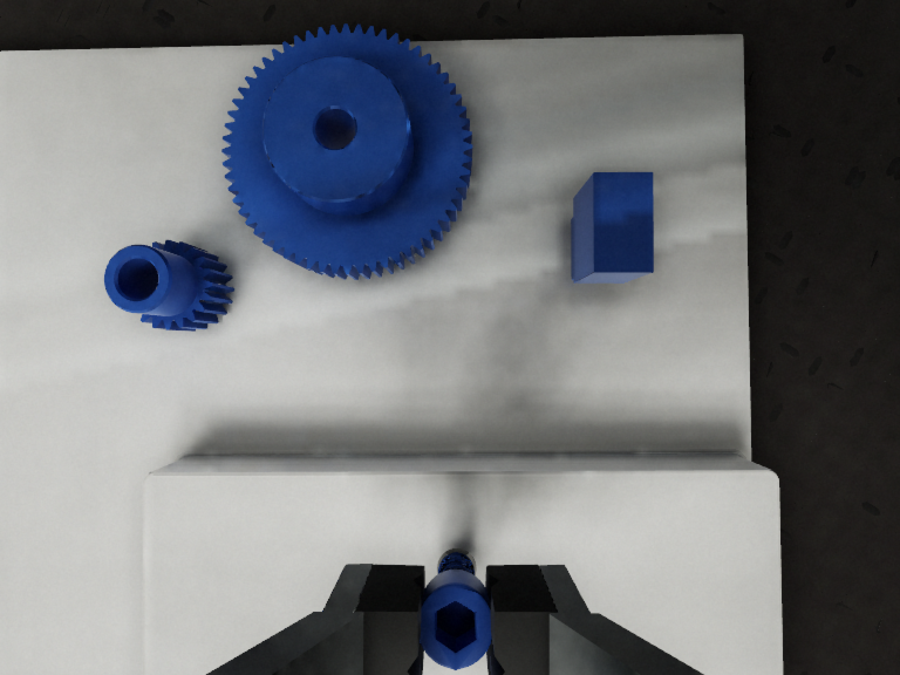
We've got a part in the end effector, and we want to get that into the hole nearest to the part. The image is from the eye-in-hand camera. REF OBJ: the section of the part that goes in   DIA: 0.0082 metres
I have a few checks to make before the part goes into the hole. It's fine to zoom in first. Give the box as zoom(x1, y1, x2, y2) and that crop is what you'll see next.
zoom(350, 475, 550, 675)
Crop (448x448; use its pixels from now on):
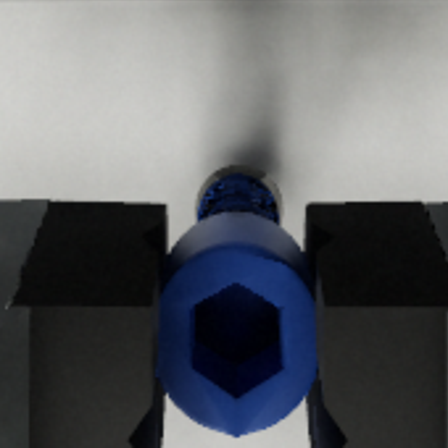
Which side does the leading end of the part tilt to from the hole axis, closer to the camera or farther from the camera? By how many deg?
farther, 11°
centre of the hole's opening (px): [239, 209]
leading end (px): [238, 215]
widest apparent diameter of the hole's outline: 87 px
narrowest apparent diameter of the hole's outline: 85 px
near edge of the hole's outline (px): [239, 165]
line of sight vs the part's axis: 16°
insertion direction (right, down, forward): [0.02, 0.01, 1.00]
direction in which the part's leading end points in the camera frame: [0.02, 0.21, 0.98]
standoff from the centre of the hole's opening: 2.1 mm
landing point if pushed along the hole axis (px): [238, 204]
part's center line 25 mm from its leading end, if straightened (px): [236, 387]
